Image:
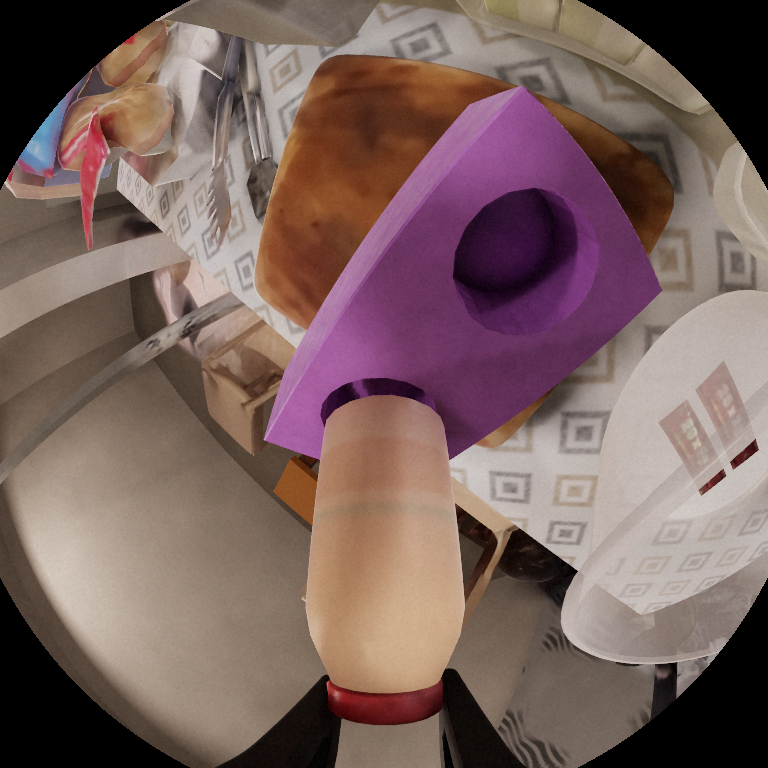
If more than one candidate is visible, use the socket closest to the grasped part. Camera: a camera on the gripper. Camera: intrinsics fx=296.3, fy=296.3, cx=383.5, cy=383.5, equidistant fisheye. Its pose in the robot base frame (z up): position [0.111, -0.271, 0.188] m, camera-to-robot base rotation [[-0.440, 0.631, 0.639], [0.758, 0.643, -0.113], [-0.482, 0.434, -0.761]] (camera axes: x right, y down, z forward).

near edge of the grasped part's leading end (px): (384, 390)
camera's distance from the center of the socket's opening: 9.5 cm
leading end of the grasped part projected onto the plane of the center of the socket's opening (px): (384, 419)
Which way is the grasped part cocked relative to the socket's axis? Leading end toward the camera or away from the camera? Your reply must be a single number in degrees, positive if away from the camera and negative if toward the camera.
-1.0
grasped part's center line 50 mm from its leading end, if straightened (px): (385, 596)
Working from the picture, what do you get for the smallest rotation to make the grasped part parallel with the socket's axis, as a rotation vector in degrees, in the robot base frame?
[0, -1, 1]
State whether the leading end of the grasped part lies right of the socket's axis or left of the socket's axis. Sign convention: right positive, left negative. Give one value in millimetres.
+2
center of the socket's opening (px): (378, 419)
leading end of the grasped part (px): (384, 428)
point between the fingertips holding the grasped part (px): (389, 685)
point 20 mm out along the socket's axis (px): (378, 475)
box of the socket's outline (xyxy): [320, 378, 436, 450]
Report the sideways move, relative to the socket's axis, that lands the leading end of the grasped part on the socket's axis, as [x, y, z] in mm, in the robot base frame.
[1.0, -1.2, 0.8]
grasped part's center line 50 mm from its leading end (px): (384, 596)
